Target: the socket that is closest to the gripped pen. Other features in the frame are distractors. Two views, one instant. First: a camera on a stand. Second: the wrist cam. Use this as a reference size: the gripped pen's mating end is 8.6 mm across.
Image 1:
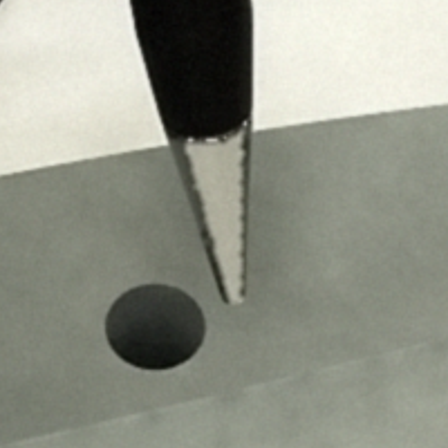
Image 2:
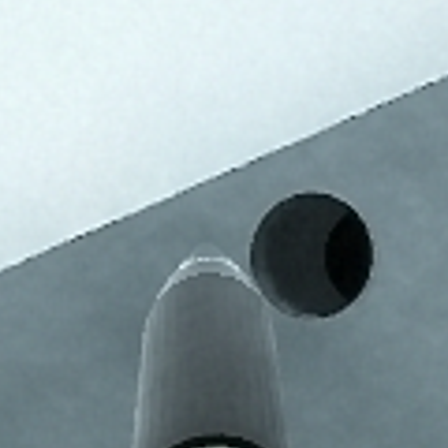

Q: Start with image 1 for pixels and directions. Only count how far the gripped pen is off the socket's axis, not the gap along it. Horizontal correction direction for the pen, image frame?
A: left
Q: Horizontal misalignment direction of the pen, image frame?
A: right
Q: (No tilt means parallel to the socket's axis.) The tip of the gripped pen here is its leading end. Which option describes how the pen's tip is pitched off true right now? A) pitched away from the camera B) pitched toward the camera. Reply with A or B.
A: B
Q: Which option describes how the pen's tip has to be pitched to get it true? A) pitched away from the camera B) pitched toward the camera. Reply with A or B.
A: A
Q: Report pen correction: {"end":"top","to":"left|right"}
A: {"end":"top","to":"right"}
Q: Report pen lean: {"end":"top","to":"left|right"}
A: {"end":"top","to":"left"}
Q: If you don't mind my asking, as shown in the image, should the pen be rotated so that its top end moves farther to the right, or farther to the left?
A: Its top end should move 12° farther to the right.
